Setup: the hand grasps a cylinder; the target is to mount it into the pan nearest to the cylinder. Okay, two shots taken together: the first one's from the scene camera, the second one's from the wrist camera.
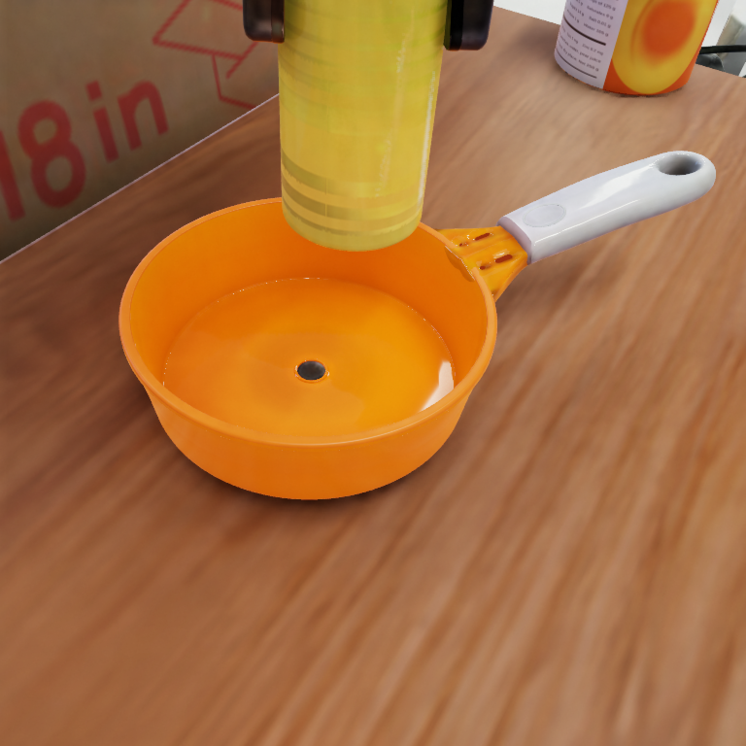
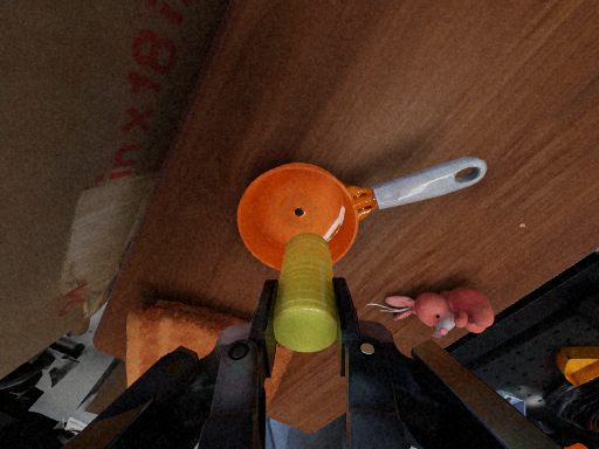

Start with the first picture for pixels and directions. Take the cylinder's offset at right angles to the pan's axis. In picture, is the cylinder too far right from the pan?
Yes
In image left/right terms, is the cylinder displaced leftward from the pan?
No
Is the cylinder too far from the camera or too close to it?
Too close to the camera, by 4 mm.
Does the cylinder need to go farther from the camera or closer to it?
Farther from the camera, by 4 mm.
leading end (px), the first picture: (352, 210)
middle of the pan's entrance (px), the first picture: (311, 299)
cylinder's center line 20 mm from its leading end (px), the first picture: (356, 122)
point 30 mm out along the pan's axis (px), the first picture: (313, 191)
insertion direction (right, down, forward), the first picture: [-0.07, 0.70, 0.72]
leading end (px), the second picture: (307, 251)
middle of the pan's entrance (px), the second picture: (297, 225)
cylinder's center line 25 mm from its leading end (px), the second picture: (306, 277)
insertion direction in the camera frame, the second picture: [0.05, -0.46, 0.88]
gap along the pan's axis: 28 mm
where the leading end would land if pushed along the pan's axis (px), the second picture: (308, 230)
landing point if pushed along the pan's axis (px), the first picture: (346, 311)
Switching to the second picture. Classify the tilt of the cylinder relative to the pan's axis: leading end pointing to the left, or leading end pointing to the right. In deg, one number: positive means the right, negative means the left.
0
